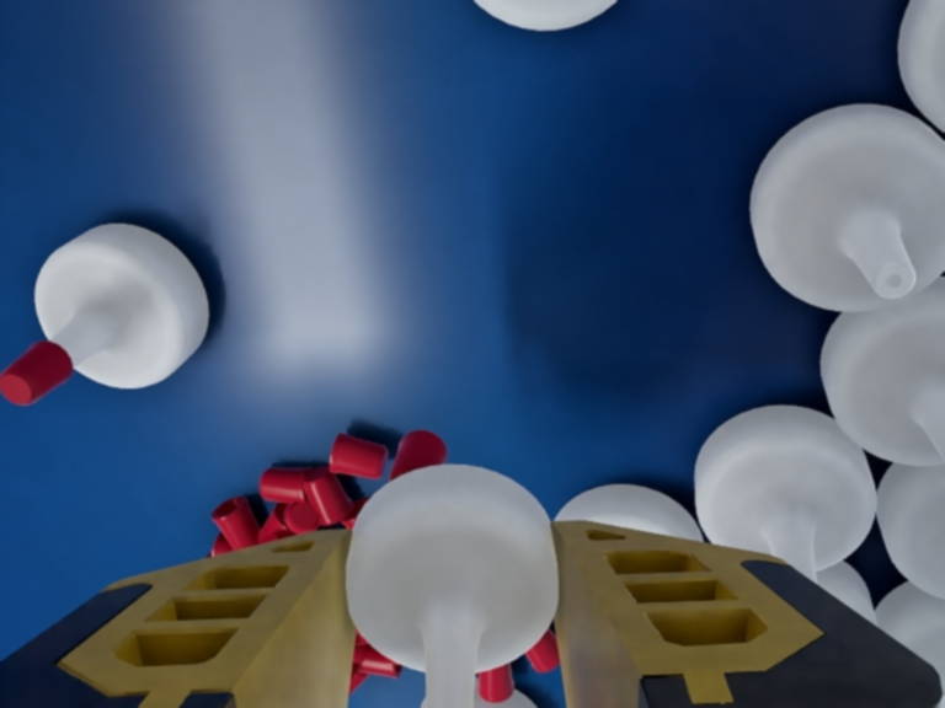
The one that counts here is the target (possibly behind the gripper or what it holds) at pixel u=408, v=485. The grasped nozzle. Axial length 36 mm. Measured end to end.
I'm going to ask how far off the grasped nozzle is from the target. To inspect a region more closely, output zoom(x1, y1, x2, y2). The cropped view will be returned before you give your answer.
zoom(280, 378, 610, 708)
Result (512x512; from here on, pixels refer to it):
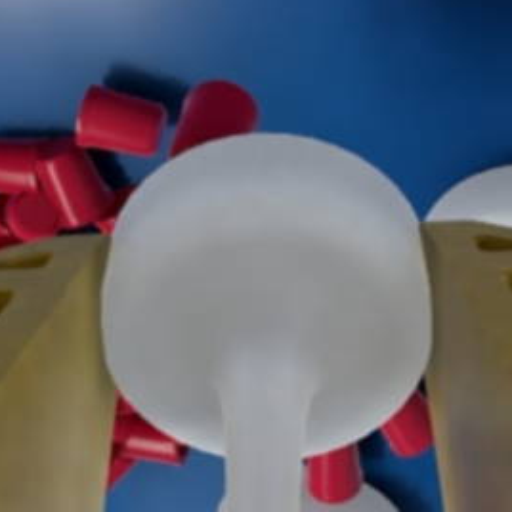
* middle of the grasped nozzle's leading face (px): (268, 266)
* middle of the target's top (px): (198, 166)
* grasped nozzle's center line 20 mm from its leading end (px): (264, 408)
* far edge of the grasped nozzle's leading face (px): (222, 383)
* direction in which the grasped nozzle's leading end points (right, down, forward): [0.00, -0.44, 0.90]
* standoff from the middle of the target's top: 6.1 mm
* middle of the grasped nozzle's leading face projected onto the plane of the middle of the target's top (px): (280, 229)
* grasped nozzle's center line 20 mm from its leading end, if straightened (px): (220, 407)
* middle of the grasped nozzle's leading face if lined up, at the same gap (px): (182, 201)

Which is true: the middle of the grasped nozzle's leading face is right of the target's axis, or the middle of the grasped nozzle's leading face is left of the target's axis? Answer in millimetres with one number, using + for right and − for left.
10.4

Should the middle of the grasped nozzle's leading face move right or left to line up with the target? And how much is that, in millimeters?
10.4 mm left

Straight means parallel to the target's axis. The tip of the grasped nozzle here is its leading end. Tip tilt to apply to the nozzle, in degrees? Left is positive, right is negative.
-11°

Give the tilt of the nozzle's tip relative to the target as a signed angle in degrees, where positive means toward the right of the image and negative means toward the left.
-11°

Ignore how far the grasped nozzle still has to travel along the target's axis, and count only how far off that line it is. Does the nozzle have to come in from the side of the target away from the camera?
Yes

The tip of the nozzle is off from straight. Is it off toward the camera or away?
away

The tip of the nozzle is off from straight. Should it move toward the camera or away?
toward
